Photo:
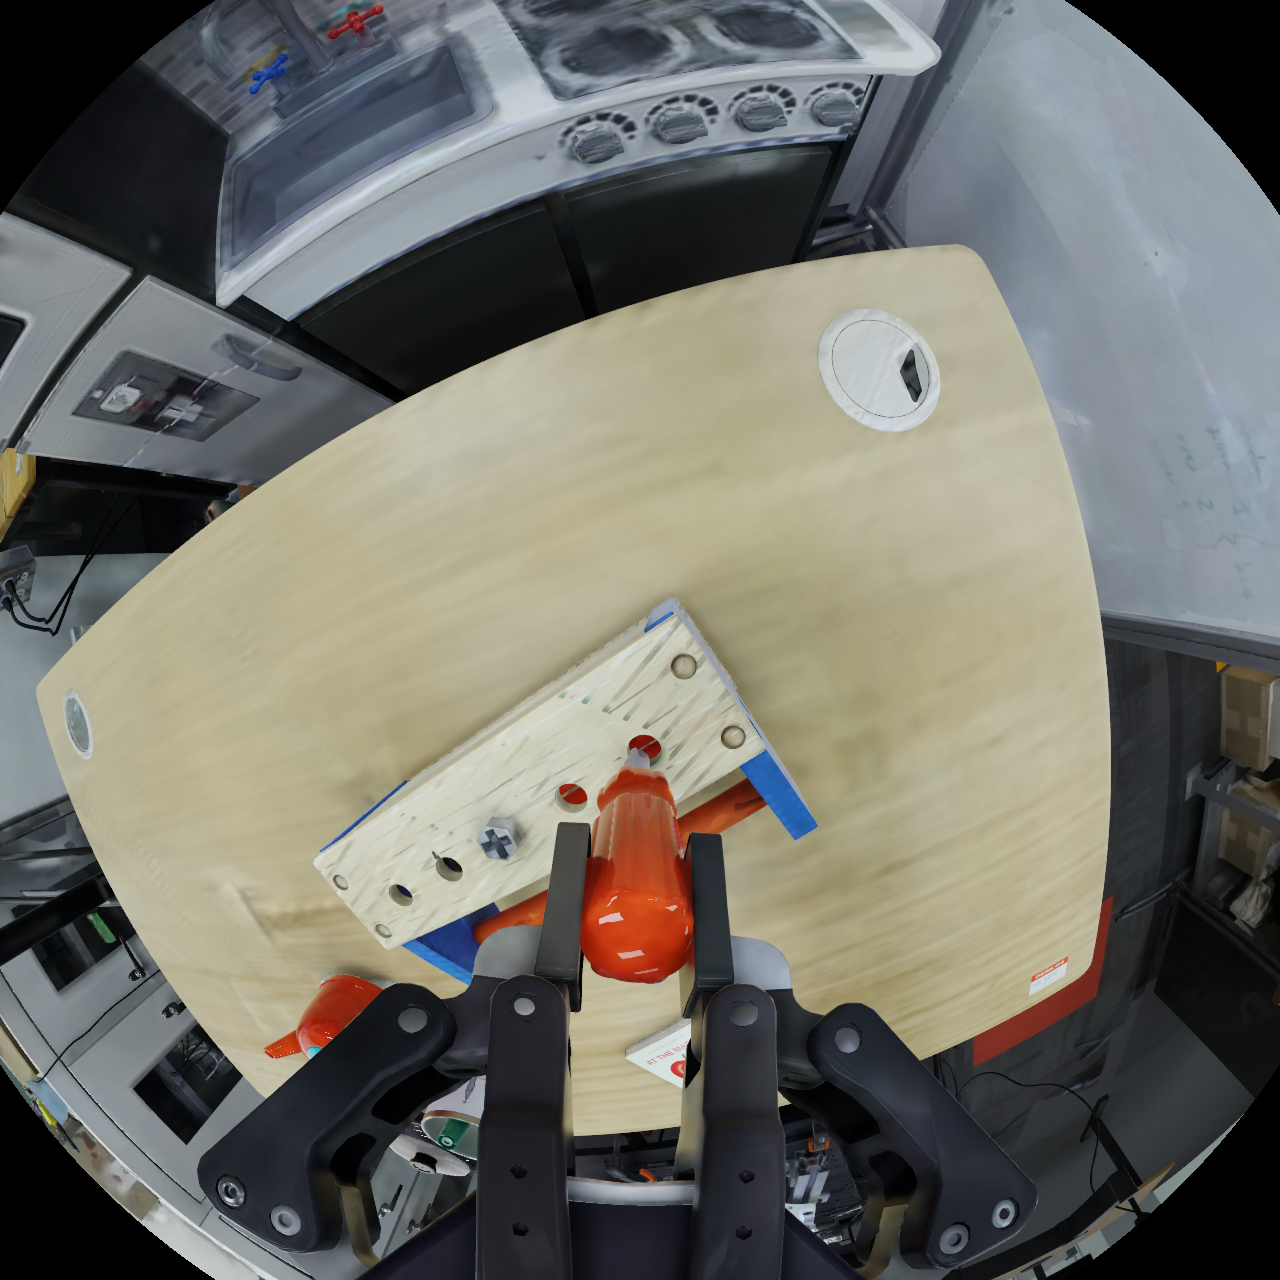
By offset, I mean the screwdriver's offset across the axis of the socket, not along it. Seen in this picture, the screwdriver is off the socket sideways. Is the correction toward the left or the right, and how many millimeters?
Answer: Toward the right, 3 mm
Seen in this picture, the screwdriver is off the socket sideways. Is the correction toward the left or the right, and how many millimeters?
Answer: Toward the right, 3 mm
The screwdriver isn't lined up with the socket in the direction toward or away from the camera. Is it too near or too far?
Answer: Too far
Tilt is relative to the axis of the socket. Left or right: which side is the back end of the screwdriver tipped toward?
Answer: Right
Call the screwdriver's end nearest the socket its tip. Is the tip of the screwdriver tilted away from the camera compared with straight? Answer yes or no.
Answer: yes
